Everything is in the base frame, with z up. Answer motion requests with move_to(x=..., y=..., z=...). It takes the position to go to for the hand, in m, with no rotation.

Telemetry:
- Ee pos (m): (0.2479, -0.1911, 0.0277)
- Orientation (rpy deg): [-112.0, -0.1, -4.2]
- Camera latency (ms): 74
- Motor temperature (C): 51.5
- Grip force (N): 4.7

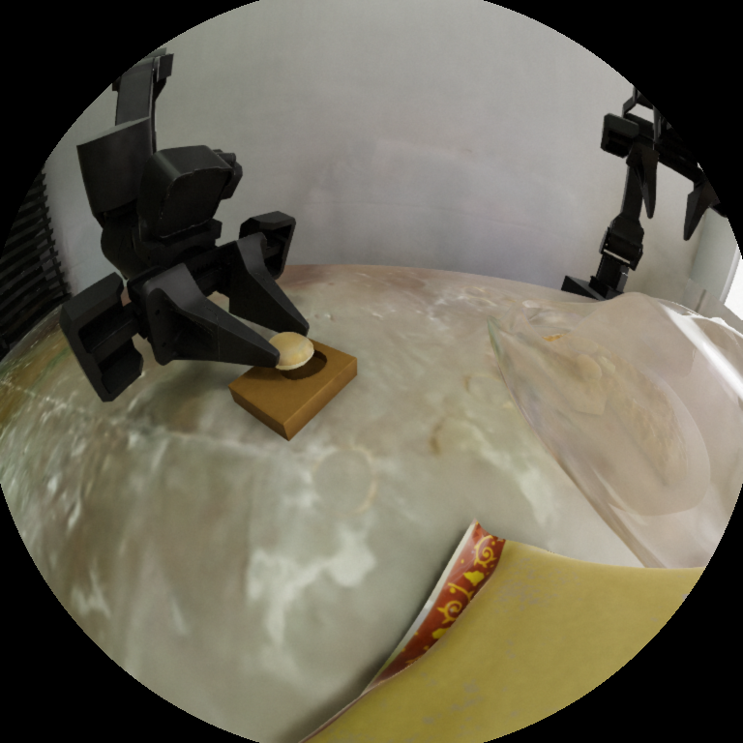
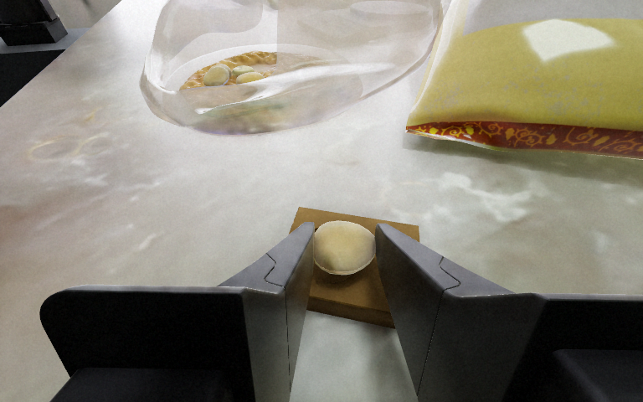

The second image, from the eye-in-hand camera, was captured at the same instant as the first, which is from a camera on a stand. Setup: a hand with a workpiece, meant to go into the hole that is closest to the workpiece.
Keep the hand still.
move_to(x=0.2479, y=-0.1911, z=0.0277)

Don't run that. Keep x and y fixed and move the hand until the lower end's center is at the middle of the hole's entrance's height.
move_to(x=0.2479, y=-0.1911, z=0.0212)
